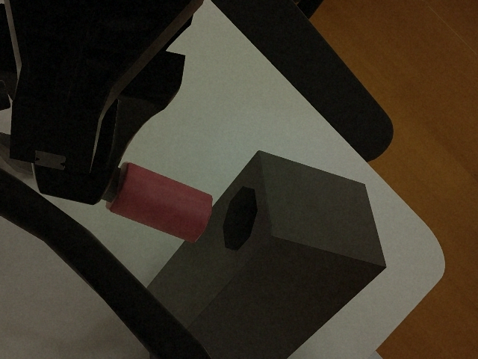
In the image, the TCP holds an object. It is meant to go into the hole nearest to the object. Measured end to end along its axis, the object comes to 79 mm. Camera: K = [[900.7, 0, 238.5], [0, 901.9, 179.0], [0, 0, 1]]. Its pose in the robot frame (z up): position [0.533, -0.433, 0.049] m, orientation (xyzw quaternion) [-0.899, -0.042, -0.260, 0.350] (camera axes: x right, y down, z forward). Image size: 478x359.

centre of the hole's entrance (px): [239, 218]
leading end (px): [201, 218]
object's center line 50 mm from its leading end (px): [76, 170]
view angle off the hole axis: 63.3 degrees
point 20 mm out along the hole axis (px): [192, 205]
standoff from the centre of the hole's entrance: 1.20 cm
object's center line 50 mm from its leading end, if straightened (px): [75, 184]
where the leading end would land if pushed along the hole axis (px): [229, 226]
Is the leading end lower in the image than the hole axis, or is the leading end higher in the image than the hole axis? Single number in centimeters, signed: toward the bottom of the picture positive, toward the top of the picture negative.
0.38
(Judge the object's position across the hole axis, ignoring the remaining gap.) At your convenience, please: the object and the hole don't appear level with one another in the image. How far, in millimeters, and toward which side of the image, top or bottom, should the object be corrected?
Toward the top, 3.8 mm
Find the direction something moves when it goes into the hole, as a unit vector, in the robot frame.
[1.00, 0.00, 0.00]
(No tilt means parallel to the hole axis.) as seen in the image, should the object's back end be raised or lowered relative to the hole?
it should be lowered.
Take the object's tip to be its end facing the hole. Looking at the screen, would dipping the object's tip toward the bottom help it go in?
No
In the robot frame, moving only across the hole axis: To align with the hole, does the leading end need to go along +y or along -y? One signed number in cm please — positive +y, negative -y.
-0.16
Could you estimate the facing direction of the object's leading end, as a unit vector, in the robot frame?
[0.99, -0.15, 0.01]
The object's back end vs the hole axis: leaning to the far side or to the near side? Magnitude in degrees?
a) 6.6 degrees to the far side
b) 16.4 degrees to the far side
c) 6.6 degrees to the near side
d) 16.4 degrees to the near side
a
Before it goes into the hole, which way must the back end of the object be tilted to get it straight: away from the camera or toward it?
The back end must be tilted 6.6° toward the camera.
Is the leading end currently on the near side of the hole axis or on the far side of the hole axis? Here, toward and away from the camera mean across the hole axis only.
far side
